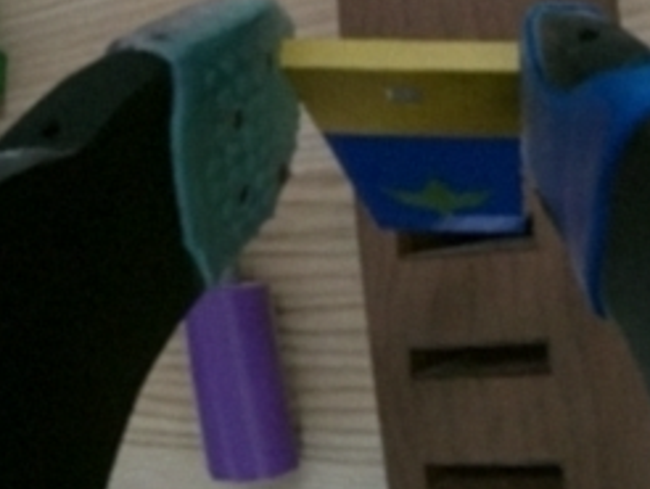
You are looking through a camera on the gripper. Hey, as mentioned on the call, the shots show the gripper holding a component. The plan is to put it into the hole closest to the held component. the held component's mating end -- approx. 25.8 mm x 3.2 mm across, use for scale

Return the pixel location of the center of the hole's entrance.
(462, 237)

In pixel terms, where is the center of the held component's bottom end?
(451, 223)

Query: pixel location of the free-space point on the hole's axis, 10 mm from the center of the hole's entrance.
(439, 241)

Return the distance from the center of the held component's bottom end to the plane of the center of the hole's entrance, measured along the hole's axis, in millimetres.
13 mm

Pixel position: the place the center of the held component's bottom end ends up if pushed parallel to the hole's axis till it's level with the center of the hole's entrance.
(480, 219)

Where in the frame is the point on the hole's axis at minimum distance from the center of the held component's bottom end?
(432, 242)

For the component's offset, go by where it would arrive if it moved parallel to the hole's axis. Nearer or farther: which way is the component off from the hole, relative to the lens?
Nearer

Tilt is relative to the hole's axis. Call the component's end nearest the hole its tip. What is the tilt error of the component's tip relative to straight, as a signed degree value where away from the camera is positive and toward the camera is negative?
+22°

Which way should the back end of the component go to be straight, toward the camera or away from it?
Away from the camera, by 22°.

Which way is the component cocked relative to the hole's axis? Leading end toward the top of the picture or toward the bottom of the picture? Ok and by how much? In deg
down, 14°

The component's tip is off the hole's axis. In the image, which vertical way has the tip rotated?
Down

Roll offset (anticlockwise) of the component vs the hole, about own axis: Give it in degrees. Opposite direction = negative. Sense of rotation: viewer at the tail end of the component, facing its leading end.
-4
